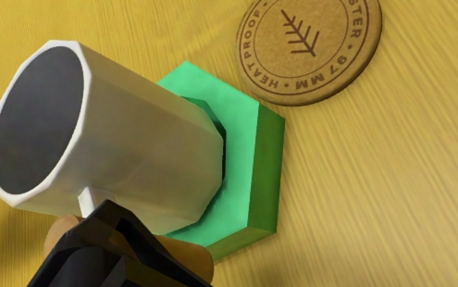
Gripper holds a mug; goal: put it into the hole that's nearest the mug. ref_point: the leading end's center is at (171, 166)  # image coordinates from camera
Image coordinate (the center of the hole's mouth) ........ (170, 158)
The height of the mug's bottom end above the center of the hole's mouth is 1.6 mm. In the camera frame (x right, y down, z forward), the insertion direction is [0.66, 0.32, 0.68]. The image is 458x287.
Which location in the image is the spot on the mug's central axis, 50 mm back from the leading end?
(115, 146)

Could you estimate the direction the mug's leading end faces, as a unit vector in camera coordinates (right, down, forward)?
[0.66, 0.34, 0.67]

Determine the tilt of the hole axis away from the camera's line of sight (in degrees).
41.8 degrees

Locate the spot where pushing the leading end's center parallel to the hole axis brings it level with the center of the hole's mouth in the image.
(173, 167)

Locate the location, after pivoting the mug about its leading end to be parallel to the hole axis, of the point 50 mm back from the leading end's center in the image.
(115, 148)

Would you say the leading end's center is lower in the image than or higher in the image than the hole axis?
lower

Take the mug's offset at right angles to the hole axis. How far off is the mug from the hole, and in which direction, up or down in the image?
4.5 mm down

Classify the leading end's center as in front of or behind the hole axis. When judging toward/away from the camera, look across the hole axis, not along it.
in front

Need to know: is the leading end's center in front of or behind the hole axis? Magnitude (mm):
in front, 4.5 mm
